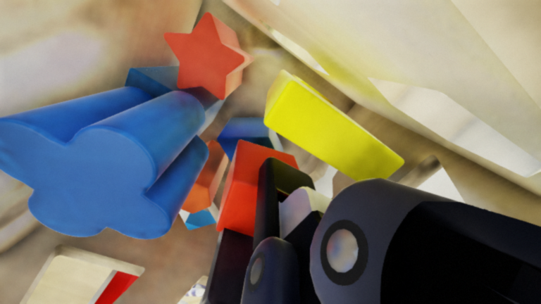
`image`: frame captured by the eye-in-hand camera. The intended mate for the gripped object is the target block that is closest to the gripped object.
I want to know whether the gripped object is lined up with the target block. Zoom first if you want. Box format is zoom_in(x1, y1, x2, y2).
zoom_in(170, 90, 310, 230)
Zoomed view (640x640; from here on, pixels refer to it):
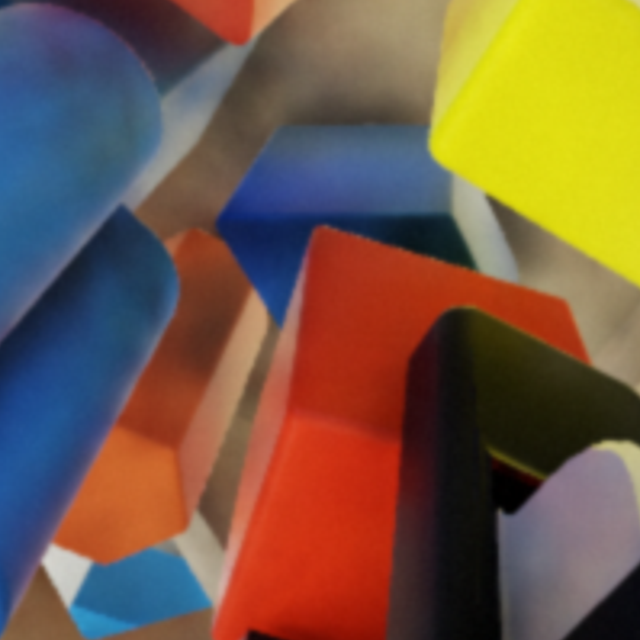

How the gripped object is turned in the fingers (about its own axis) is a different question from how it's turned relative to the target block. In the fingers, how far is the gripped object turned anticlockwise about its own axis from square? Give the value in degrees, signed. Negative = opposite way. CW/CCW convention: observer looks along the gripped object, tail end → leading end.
13
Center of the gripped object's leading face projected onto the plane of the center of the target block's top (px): (411, 307)

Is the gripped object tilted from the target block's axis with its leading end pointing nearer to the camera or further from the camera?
Nearer
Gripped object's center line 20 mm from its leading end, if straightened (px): (394, 475)
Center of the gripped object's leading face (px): (406, 362)

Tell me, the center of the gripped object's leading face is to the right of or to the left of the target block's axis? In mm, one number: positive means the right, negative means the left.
3.0

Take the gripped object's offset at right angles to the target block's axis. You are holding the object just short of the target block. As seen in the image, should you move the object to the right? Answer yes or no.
No

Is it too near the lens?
Yes

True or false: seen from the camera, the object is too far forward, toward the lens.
True

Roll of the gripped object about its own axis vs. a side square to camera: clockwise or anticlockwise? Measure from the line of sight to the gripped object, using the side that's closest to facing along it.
Clockwise
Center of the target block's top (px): (387, 313)
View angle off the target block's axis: 30 degrees
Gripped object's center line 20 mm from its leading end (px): (396, 480)
